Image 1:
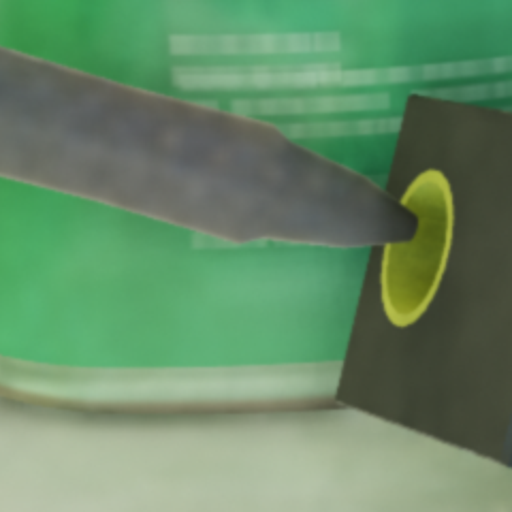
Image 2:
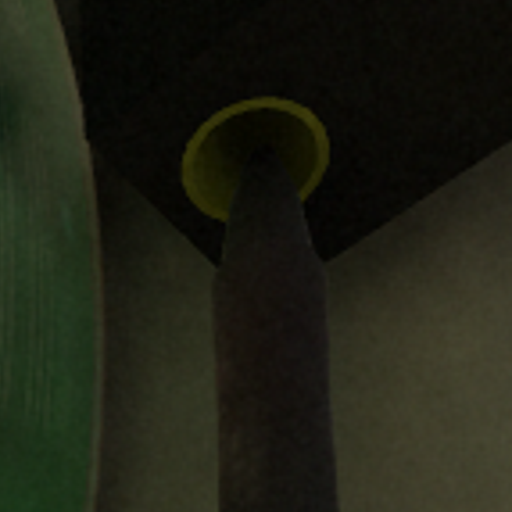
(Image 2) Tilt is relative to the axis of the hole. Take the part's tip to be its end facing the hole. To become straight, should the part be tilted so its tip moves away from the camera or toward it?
It should be tilted so its tip moves toward the camera.
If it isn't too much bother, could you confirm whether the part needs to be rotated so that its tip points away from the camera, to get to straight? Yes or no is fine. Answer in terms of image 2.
No
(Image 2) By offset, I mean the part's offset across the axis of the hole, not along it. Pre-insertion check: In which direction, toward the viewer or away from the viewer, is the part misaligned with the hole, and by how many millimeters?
Toward the viewer, 2.4 mm
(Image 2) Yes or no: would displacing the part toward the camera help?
No
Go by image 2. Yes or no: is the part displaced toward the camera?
Yes
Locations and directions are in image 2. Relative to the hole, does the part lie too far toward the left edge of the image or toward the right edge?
It lies too far toward the right edge.
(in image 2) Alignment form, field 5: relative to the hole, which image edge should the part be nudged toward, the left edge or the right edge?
Left edge
